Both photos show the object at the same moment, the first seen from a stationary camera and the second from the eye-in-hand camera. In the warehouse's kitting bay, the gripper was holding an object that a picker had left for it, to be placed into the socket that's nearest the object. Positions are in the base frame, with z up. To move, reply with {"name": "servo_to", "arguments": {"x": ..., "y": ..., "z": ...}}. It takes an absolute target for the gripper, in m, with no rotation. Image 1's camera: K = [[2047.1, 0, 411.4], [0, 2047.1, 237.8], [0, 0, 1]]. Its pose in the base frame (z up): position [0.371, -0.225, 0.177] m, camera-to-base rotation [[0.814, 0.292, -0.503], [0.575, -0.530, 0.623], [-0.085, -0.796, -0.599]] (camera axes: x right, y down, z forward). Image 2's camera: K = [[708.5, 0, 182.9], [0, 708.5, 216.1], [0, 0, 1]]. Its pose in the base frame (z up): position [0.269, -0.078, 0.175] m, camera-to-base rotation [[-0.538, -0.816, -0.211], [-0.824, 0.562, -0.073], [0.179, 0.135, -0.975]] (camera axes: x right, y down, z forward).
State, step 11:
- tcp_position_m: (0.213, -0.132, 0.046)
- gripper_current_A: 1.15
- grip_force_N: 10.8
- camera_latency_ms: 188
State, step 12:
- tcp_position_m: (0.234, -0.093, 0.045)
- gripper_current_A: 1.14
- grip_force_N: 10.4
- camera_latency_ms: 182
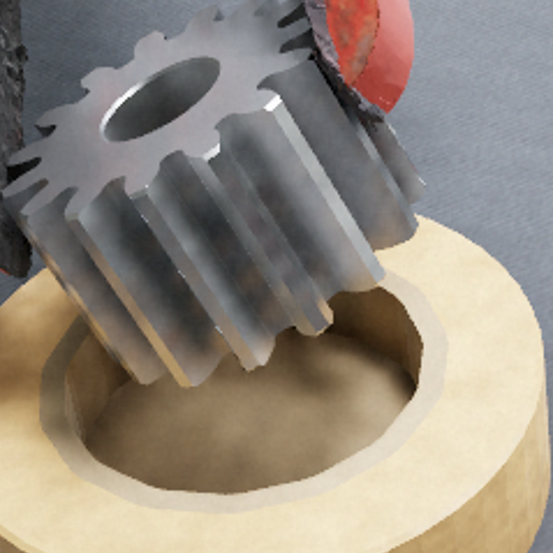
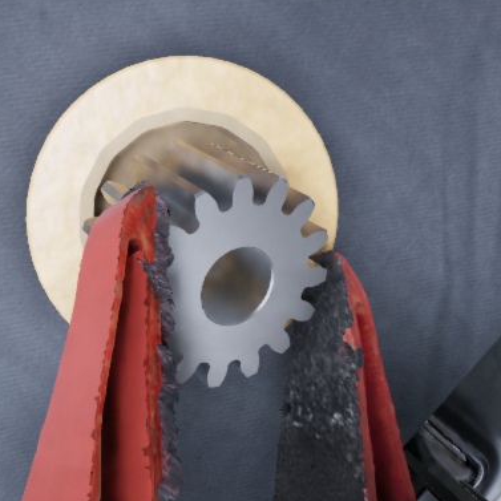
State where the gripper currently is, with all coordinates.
(0.234, -0.093, 0.045)

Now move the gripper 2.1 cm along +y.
{"name": "servo_to", "arguments": {"x": 0.234, "y": -0.072, "z": 0.045}}

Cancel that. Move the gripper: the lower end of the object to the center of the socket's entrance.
{"name": "servo_to", "arguments": {"x": 0.233, "y": -0.099, "z": 0.033}}
